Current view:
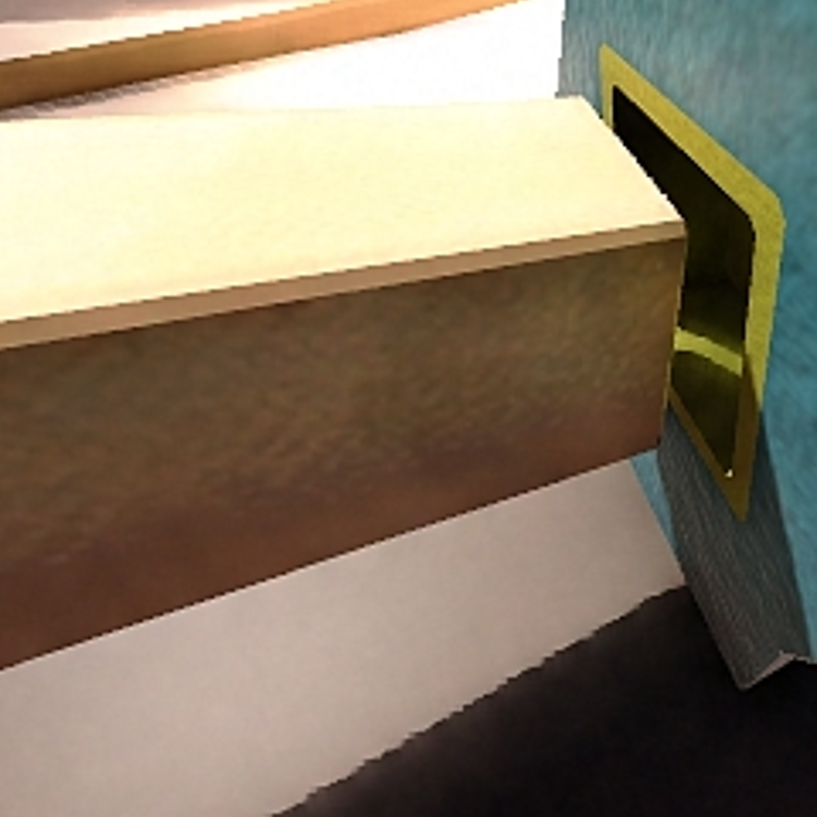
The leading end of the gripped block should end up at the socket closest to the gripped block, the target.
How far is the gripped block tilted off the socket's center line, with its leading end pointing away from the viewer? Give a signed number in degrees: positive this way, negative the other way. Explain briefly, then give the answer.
If it were straight, the gripped block would be seen about 75° from end-on
It's seen about 72° from end-on
Its tail end leans 75 - 72 = 3° toward the viewer, so its leading end points away from the viewer
=> 3

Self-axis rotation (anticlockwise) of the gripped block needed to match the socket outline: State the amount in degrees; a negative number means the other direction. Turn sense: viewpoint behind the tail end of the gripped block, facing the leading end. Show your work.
Across its leading end, its midline runs from (615, 362) to (631, 148)
Matched to the socket, that would run from (616, 364) to (630, 146)
So it's rolled about 1° clockwise
=> 1

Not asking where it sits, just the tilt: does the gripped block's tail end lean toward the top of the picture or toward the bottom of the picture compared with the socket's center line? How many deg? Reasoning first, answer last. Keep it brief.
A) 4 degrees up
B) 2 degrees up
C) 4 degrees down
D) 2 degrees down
Leading end at (622, 267)
50 mm back along its center line: (100, 362)
If it were straight, that would be at (120, 397)
The difference has a component of 37.4 px toward the top of the picture
At about 10.77 px/mm, that's 37.4 / 10.77 = 3.5 mm
Its tail end leans asin(3.5 / 50) = 4° that way, so its leading end points toward the bottom of the picture
=> A

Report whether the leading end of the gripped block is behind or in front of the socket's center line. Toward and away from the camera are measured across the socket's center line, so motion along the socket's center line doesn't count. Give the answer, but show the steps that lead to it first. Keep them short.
Leading end at (622, 267), socket at (669, 274)
Gap along the axis ≈ 4.5 mm
Pushed straight in, it lands at (654, 259)
Its miss has a component of 9.8 px away from the viewer
Scale that way ≈ 2.49 px/mm
Offset = 9.8 / 2.49 = 3.9 mm
=> Behind

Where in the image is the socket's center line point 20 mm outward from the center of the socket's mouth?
(506, 319)
